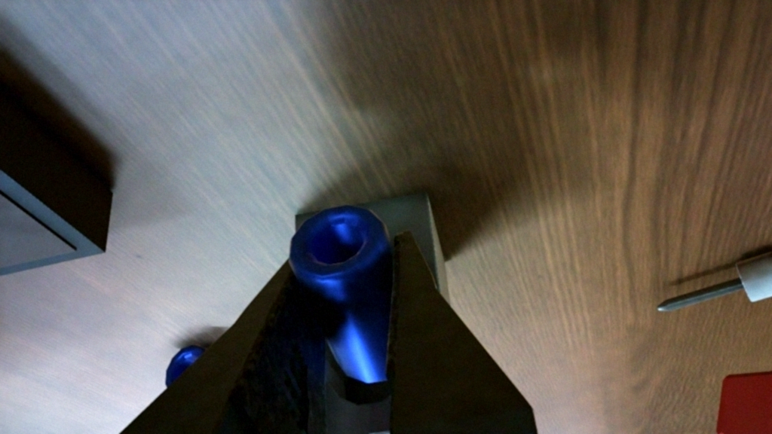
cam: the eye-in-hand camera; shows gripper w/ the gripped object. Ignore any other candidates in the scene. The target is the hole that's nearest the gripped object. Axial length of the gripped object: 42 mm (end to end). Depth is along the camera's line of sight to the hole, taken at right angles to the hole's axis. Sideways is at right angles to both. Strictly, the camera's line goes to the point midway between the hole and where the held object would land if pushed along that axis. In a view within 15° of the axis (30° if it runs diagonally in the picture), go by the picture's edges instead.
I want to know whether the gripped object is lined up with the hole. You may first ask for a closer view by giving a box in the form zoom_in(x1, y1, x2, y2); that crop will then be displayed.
zoom_in(230, 124, 540, 434)
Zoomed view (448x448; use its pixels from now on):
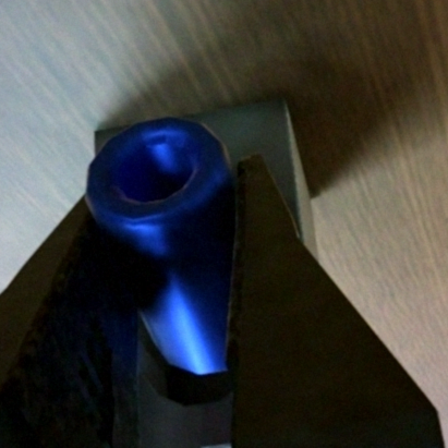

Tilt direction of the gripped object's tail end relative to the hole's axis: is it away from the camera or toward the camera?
Away
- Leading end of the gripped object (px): x=215, y=322
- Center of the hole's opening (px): x=197, y=341
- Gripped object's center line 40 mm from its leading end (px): x=155, y=173
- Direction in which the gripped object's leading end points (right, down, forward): [0.22, 0.69, 0.69]
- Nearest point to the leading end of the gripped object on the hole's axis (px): x=193, y=335
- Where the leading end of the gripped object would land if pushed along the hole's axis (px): x=219, y=329
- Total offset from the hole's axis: 4 mm
